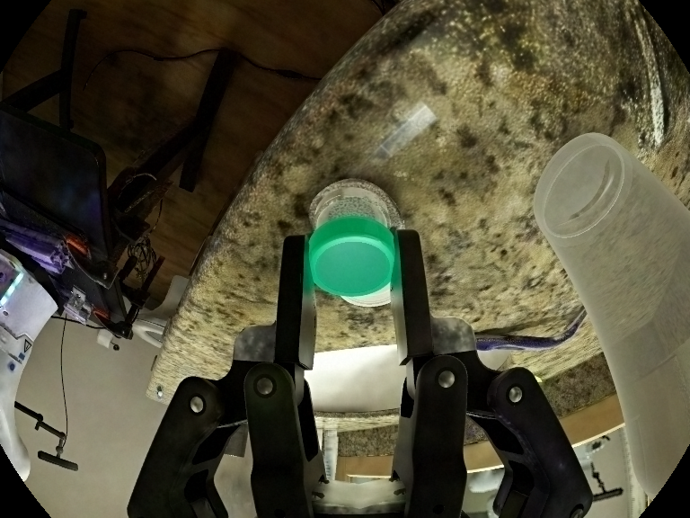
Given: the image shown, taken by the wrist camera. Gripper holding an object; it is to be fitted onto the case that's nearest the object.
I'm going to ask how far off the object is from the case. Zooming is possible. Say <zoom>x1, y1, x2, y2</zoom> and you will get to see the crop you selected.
<zoom>290, 160, 430, 300</zoom>
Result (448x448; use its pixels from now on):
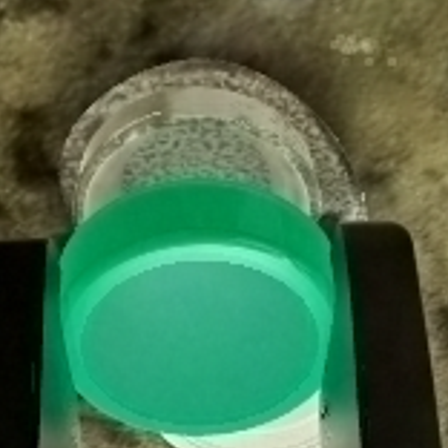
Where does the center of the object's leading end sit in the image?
(198, 293)
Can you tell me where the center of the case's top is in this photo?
(197, 217)
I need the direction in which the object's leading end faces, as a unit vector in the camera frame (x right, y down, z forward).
[0.00, -0.70, 0.71]
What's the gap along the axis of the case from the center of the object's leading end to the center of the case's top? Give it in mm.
7.9 mm
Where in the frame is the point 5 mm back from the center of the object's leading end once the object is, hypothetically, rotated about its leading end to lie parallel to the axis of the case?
(198, 327)
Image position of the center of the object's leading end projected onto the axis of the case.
(198, 266)
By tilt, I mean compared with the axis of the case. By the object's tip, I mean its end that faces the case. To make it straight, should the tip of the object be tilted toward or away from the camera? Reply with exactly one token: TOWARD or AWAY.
TOWARD
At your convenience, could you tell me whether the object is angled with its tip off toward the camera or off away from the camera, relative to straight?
Away
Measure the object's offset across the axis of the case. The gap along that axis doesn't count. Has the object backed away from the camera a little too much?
Yes
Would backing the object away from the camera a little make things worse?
Yes
